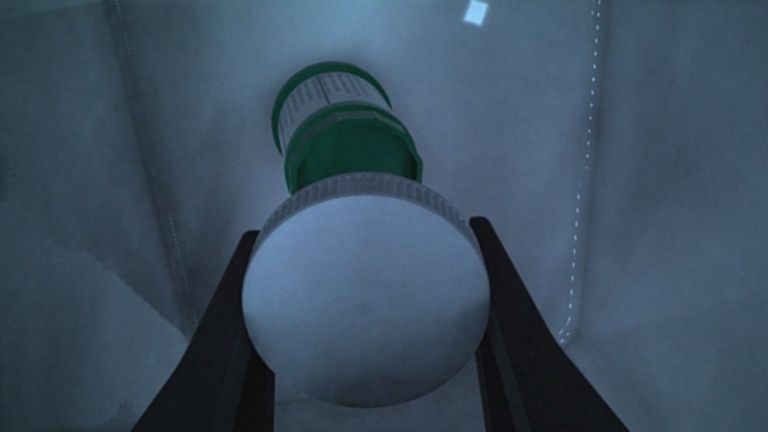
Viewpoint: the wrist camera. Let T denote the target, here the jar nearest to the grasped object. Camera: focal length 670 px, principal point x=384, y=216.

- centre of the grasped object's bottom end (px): x=367, y=282
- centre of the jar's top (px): x=358, y=182
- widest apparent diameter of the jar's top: 136 px
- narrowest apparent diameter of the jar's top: 121 px
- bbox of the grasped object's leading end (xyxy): [249, 172, 483, 377]
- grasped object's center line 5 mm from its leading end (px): x=366, y=296
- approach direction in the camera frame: [-0.20, -0.44, 0.87]

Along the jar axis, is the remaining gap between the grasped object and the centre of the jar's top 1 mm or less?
no
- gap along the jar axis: 58.6 mm
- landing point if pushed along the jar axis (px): x=324, y=158
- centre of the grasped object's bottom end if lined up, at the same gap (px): x=412, y=310

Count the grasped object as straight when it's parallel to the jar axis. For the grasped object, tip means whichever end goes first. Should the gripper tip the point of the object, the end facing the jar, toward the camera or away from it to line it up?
Toward the camera

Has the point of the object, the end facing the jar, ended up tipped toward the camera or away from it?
Away from it

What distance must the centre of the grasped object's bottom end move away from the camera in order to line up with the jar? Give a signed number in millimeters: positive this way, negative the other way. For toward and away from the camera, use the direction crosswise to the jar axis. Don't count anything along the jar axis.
9.4

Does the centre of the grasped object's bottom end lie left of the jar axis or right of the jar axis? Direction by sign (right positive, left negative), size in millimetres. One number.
-5.8

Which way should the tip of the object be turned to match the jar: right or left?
Left

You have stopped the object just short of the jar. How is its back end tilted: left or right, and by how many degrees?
Left, 9°
